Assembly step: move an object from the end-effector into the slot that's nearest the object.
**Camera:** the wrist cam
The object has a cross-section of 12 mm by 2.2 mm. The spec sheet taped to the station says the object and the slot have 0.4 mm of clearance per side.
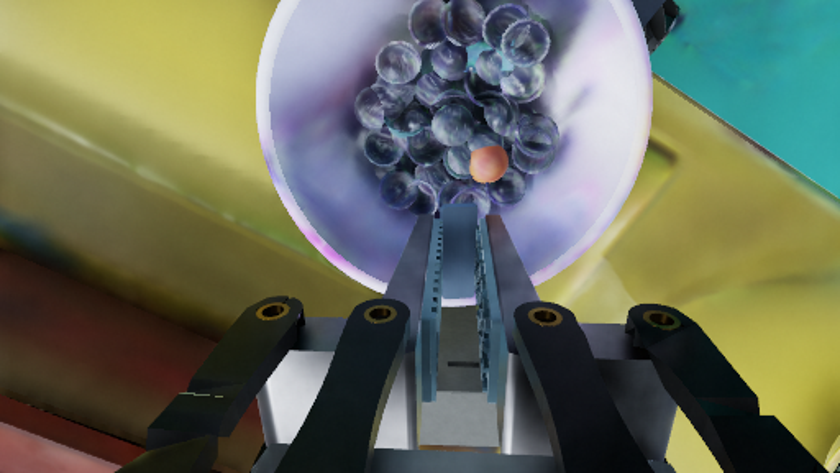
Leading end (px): [457, 298]
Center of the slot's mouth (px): [463, 364]
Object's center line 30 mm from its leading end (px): [459, 217]
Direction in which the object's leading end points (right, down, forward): [0.02, 0.91, 0.42]
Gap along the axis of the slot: 34.5 mm
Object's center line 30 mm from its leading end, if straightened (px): [461, 217]
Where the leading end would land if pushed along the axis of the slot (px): [454, 376]
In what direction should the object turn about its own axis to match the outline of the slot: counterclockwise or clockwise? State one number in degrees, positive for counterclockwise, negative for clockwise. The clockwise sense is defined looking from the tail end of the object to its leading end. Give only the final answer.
-6
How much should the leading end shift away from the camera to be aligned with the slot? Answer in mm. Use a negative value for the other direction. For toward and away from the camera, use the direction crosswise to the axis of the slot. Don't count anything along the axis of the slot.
7.1
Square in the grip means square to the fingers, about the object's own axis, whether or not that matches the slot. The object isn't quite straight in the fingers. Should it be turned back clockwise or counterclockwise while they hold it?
It should be turned back clockwise, 8 degrees.
